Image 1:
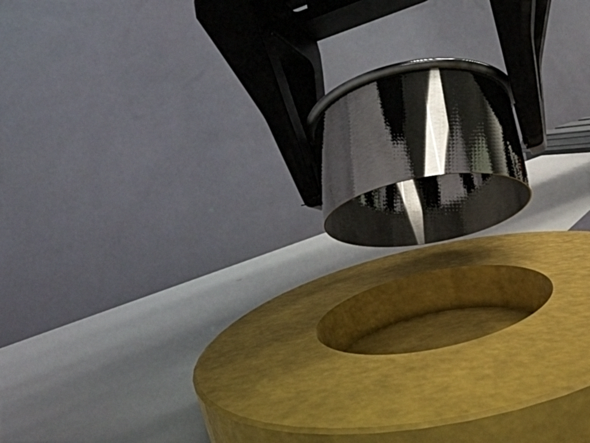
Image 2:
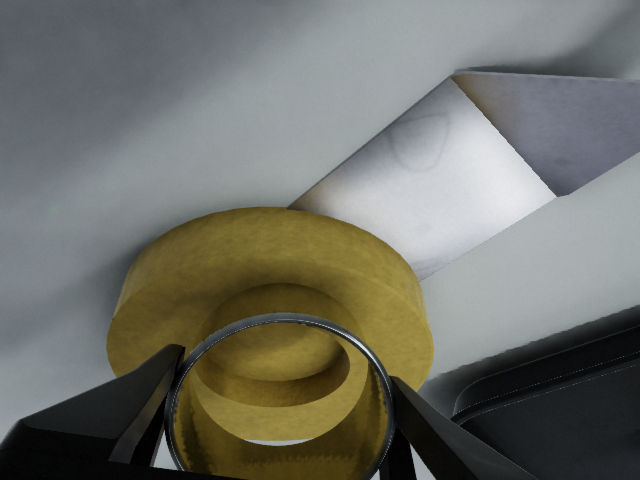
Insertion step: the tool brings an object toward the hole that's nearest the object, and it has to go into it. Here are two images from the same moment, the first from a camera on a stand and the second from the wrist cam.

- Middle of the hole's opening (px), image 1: (429, 304)
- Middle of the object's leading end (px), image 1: (425, 214)
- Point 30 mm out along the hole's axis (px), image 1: (405, 202)
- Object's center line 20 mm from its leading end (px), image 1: (416, 157)
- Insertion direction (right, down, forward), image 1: [0.25, 0.95, 0.16]
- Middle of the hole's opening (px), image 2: (272, 368)
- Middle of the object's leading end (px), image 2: (280, 367)
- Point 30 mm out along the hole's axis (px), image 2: (269, 435)
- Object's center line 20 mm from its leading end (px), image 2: (281, 396)
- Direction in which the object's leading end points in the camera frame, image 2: [-0.09, -0.24, 0.97]
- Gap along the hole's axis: 19.3 mm
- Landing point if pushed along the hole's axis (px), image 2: (282, 325)
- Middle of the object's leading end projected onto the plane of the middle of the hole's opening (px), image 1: (439, 271)
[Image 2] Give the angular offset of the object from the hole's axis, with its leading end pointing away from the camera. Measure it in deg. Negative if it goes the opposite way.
30
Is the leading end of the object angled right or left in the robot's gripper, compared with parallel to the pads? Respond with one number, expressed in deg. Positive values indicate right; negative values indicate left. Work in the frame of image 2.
0
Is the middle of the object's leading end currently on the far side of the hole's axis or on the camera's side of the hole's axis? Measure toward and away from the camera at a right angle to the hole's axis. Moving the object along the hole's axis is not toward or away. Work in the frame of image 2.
Camera's side
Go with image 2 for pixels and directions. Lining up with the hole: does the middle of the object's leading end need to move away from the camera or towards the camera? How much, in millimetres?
30.5 mm away
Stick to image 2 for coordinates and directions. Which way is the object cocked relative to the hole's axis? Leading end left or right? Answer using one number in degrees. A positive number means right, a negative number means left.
-2
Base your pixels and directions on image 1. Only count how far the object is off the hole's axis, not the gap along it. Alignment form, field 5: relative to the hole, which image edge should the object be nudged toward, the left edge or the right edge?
Left edge
